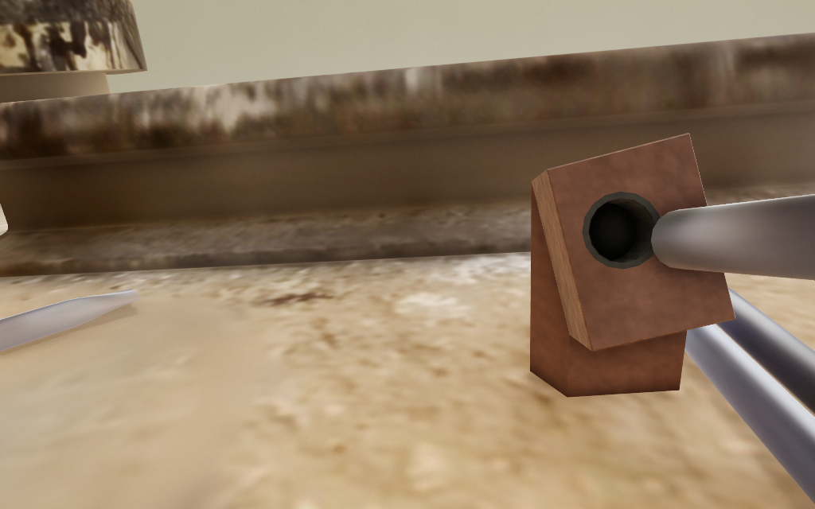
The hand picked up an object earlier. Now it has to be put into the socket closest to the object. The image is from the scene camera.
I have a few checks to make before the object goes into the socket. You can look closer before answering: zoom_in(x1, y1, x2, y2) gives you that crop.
zoom_in(485, 120, 815, 450)
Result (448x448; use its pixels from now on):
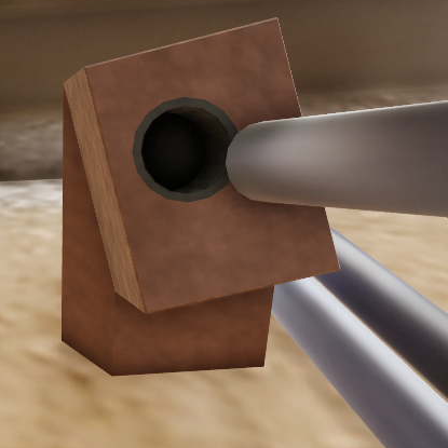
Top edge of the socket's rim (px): x=183, y=105
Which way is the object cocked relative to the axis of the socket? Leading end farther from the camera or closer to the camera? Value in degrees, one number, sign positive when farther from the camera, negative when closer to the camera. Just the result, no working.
-8
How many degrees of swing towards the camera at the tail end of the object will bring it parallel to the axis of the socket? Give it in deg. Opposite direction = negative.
8
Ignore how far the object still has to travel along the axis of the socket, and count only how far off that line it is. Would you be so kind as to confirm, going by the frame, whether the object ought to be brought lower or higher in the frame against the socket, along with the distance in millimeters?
Higher, 2.5 mm
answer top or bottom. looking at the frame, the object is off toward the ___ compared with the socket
bottom
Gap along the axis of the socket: 8.4 mm
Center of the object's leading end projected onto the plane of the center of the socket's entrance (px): x=238, y=162
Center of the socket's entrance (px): x=186, y=149
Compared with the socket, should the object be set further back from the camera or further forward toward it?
Further forward
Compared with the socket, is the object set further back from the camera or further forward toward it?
Further back
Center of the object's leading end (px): x=264, y=161
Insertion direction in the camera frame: [0.09, -0.02, 1.00]
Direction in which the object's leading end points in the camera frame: [-0.05, -0.02, 1.00]
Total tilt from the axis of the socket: 8 deg
